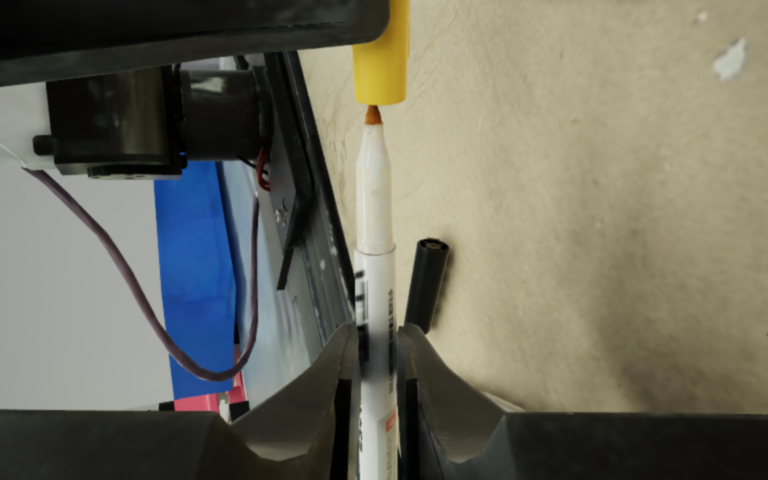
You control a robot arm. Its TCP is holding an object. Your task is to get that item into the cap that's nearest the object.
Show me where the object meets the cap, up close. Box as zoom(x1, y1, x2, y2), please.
zoom(290, 60, 440, 210)
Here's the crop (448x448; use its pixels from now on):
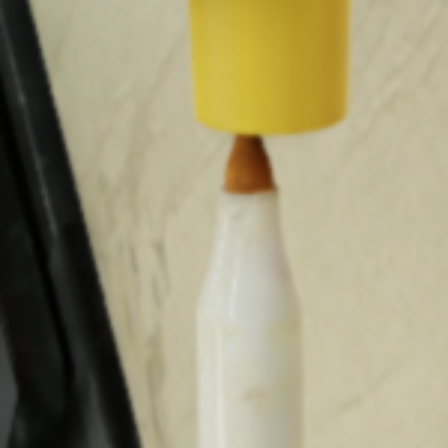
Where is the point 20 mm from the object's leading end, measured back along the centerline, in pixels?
(252, 392)
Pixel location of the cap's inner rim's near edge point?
(272, 133)
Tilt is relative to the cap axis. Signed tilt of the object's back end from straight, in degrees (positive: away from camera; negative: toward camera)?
-3.2°
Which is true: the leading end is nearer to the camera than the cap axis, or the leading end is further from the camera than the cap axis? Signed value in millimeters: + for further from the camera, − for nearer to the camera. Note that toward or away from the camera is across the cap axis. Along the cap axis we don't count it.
-0.7
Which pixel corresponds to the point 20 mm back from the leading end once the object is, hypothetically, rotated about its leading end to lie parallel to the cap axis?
(255, 386)
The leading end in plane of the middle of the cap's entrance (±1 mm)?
yes
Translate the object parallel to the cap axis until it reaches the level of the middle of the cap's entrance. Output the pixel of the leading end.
(248, 117)
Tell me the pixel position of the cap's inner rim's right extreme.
(338, 113)
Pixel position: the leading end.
(248, 123)
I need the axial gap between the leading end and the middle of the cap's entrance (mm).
0.4 mm
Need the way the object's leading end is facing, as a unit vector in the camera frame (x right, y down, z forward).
[-0.01, -0.90, -0.43]
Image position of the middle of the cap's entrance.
(271, 114)
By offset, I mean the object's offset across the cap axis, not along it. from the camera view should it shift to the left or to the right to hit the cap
to the right
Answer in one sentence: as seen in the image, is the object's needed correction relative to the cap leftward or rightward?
Its needed correction is rightward.
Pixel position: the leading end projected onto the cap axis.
(271, 120)
